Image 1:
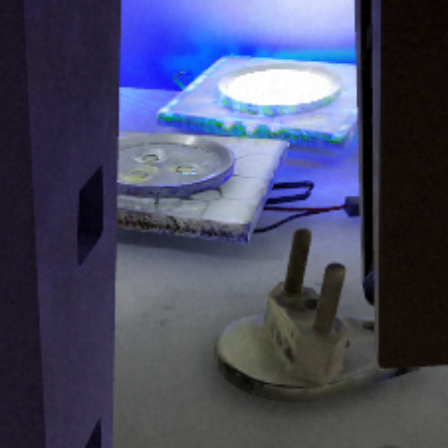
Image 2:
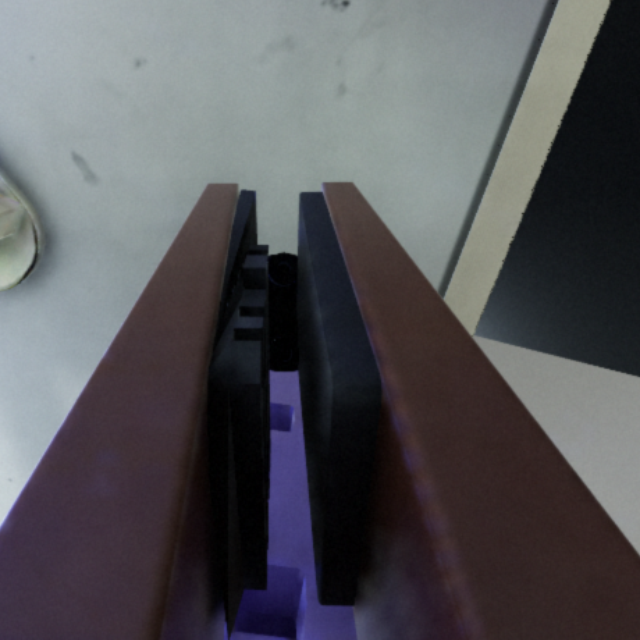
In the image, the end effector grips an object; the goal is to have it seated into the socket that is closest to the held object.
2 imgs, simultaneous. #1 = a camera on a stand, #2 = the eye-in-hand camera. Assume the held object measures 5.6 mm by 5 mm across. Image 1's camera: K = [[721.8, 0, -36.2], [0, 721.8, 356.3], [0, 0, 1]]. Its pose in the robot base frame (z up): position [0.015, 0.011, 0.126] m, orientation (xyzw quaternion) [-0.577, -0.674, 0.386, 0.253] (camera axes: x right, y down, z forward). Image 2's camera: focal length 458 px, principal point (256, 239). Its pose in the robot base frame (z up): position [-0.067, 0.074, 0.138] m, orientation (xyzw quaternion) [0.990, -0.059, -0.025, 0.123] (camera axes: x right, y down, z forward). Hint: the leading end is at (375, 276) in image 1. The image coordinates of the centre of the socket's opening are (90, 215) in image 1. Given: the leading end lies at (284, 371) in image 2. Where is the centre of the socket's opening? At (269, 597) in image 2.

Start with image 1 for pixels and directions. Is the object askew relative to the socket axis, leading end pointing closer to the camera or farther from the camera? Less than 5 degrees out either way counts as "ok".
Closer

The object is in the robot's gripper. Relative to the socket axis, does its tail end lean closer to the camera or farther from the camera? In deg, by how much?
19 degrees farther

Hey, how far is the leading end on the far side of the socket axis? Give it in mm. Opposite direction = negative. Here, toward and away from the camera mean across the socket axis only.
5

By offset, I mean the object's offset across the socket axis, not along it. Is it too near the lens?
No

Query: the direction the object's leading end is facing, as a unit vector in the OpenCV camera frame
[-0.90, -0.45, 0.03]

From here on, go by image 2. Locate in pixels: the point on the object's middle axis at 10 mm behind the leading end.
(283, 301)

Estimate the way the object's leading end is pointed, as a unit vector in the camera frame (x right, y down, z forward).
[0.00, 0.98, -0.21]

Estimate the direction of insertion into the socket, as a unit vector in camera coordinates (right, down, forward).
[-0.12, 0.96, 0.25]

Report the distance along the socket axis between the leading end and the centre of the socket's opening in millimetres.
35 mm

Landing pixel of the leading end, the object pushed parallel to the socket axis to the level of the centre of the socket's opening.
(255, 562)

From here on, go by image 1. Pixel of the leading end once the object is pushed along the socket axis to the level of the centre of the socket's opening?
(96, 244)

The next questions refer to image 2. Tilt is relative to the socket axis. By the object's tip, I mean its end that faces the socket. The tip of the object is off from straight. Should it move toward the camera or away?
away

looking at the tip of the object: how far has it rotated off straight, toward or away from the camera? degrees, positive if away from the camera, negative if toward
-25°

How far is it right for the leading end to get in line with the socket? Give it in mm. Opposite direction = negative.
3

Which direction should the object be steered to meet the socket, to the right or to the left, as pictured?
It should be steered to the right.
